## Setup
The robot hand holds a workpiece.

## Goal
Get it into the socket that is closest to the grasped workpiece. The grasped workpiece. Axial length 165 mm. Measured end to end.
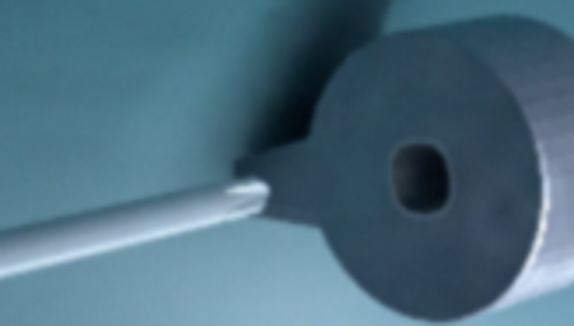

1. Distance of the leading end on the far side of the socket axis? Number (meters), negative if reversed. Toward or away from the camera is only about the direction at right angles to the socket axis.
0.0063

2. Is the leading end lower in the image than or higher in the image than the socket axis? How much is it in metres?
Higher, 0.0028 m

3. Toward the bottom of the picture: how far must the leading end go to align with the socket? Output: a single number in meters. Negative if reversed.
0.0028

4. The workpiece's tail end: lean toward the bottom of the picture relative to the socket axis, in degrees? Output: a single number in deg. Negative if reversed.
0

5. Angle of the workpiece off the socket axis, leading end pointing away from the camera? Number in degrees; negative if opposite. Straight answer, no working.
11

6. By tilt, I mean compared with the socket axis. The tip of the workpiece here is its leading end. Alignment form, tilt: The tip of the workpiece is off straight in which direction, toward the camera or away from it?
The tip is off straight by 11° away from the camera.

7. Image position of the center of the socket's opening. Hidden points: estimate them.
[420, 178]

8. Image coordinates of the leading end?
[264, 191]

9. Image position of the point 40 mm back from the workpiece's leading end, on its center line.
[55, 240]

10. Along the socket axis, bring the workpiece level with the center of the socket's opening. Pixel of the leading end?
[371, 164]
